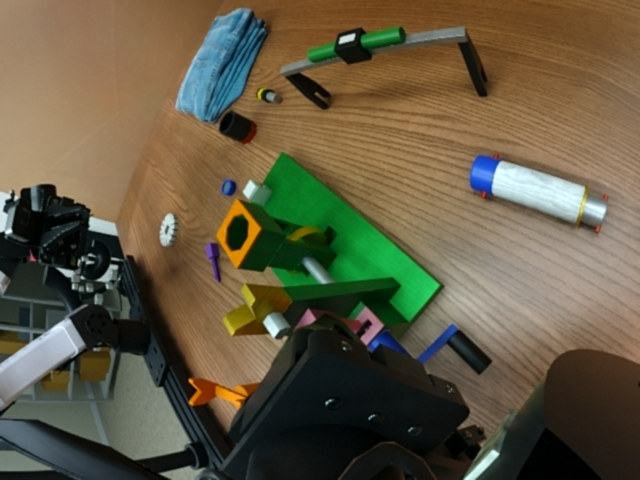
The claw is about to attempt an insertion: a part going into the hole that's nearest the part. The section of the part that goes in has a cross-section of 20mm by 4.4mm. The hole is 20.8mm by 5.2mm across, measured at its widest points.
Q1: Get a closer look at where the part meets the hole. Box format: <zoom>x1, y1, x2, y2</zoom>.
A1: <zoom>320, 290, 420, 390</zoom>
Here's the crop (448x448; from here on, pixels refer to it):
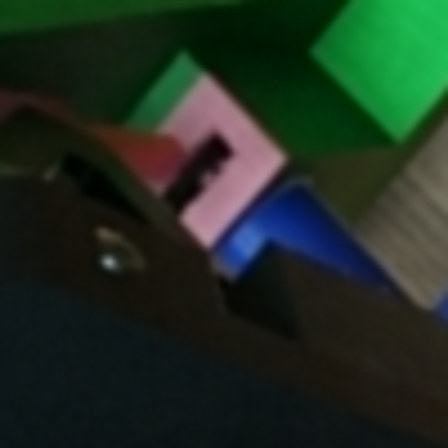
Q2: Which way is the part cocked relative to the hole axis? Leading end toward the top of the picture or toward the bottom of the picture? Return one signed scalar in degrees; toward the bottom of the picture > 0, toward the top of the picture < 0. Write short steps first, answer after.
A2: Leading end at (152,190)
10 mm back along its center line: (109,187)
If it were straight, that would be at (117,195)
The difference has a component of 9.0 px toward the top of the picture
At about 6.56 px/mm, that's 9.0 / 6.56 = 1.4 mm
Its rear end leans asin(1.4 / 10) = 8° that way, so its leading end points toward the bottom of the picture
So: 8
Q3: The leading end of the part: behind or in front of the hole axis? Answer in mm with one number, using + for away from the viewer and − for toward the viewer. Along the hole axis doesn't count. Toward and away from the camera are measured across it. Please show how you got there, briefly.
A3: Leading end at (152,190), hole at (185,185)
Gap along the axis ≈ 10.9 mm
Pushed straight in, it lands at (188,186)
Its miss has a component of 2.8 px toward the viewer
Scale that way ≈ 5.31 px/mm
Offset = 2.8 / 5.31 = 0.5 mm
So: -0.5
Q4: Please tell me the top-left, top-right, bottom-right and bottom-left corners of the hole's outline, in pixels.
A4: (213,128), (235,152), (157,241), (137,217)
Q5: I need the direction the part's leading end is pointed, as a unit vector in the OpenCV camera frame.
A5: [0.73, 0.26, 0.63]
